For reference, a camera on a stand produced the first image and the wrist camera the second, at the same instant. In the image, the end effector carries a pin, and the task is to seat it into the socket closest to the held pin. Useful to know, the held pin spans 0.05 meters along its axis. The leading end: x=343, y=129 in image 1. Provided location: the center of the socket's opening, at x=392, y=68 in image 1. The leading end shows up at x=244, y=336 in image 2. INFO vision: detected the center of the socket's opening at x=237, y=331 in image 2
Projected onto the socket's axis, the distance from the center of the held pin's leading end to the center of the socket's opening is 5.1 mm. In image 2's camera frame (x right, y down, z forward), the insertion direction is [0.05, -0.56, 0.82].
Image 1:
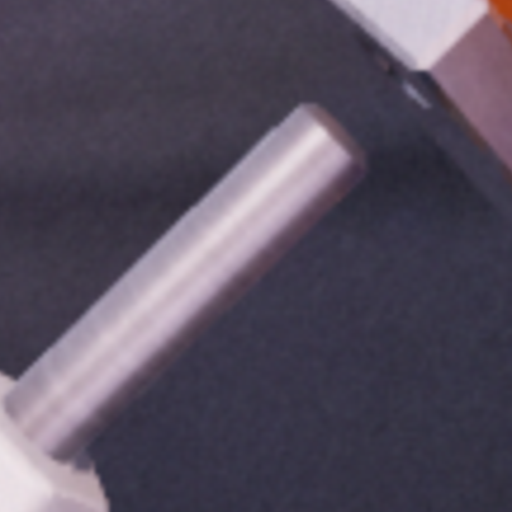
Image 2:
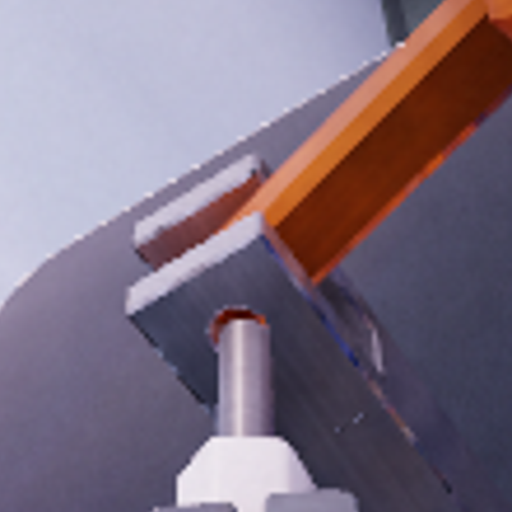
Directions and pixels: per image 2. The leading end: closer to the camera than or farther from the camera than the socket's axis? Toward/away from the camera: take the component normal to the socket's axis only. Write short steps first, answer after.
Image 2: leading end at x=244, y=336, socket at x=237, y=331
Image 1: leading end at x=343, y=129, socket at x=392, y=68
Let g be the gap along the axis, d the offset away from image 2's camera, and s the offset to the right in image 2
s ≈ 0.9 mm
In image 2 it looks 0.6 mm out along the axis: 0.54 g + 0.84 d = 0.6
In image 1 it looks 4.9 mm out along the axis: 1.0 g + 0.06 d - 0.01 s = 4.9
Solving: g = 5.1 mm, d = -2.5 mm
=> Closer
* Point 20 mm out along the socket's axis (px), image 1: x=175, y=281
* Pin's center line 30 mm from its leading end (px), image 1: x=15, y=450
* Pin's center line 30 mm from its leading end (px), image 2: x=245, y=495
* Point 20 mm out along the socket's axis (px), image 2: x=237, y=428
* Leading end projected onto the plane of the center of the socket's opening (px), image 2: x=244, y=313
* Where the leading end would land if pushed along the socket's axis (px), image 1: x=400, y=72
